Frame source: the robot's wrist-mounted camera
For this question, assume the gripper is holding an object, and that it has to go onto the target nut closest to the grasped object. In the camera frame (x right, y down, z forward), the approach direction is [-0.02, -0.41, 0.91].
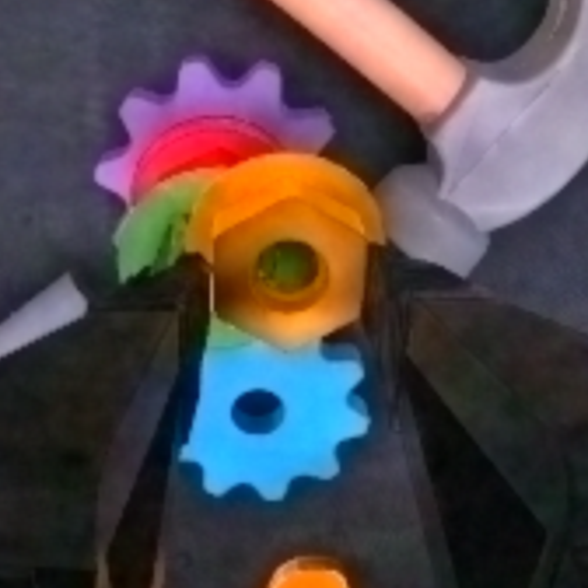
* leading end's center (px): [285, 247]
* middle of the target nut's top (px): [215, 265]
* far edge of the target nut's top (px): [218, 352]
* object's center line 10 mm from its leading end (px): [288, 271]
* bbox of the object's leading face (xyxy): [185, 151, 385, 336]
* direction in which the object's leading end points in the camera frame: [-0.03, -0.41, 0.91]
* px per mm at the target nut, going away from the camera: 5.2
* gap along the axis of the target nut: 2.9 mm
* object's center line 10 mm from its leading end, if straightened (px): [288, 271]

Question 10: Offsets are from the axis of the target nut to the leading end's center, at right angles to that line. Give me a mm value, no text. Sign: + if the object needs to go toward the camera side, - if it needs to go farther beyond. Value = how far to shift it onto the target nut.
-4.2

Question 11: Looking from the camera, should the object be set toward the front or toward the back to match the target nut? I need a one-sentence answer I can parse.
It should be set toward the back.

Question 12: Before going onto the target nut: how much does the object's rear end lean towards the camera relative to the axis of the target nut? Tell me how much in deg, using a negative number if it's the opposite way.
0
